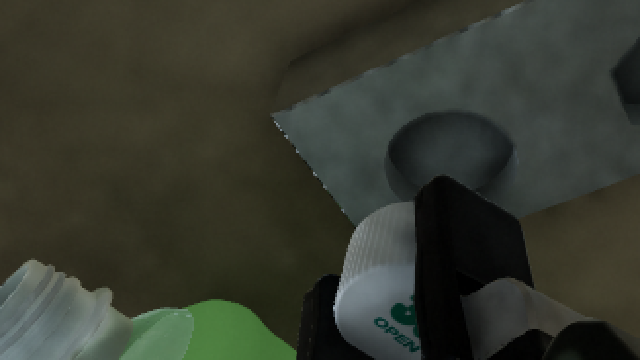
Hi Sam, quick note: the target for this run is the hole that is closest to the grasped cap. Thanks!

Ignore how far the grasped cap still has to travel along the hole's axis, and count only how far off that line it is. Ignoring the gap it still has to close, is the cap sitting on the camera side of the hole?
Yes
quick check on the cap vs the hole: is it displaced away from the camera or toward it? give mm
toward the camera, 1.7 mm
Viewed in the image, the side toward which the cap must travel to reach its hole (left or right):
Right
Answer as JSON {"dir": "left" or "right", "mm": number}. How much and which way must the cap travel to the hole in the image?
{"dir": "right", "mm": 5.4}
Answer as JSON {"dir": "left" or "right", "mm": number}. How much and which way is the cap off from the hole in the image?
{"dir": "left", "mm": 5.4}
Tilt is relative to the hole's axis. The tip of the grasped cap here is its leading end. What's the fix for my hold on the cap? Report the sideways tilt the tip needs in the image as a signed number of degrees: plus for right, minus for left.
-5°
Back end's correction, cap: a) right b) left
a
